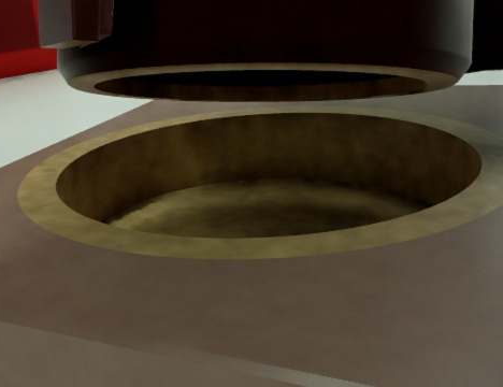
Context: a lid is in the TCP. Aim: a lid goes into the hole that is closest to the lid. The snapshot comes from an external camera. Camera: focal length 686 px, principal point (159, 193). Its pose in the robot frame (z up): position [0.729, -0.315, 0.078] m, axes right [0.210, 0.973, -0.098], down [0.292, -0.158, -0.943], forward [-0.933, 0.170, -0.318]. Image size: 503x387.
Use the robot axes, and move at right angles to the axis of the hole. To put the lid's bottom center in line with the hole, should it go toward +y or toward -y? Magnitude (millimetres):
-y, 0.1 mm
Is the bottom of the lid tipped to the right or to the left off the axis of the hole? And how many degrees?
left, 4.0°
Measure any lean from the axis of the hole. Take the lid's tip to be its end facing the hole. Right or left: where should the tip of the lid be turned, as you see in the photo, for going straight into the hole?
right
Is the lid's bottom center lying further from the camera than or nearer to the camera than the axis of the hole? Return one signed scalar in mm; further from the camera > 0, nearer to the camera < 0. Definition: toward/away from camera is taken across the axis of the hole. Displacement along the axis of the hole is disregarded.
-0.3
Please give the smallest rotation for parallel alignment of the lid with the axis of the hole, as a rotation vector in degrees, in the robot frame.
[9, 14, 0]
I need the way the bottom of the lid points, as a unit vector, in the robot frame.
[0.23, -0.15, -0.96]
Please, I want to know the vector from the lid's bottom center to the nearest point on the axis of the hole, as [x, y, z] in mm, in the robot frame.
[-0.3, -0.1, 0.0]
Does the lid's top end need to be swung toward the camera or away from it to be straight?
The top end needs to be swung toward the camera.
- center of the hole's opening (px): (258, 158)
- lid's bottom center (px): (255, 88)
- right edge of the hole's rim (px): (471, 146)
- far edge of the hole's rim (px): (256, 114)
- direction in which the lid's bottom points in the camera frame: [-0.01, 1.00, 0.06]
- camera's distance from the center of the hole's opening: 14.6 cm
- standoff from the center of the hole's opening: 14.9 mm
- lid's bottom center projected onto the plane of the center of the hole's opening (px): (259, 159)
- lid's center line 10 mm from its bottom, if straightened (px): (252, 39)
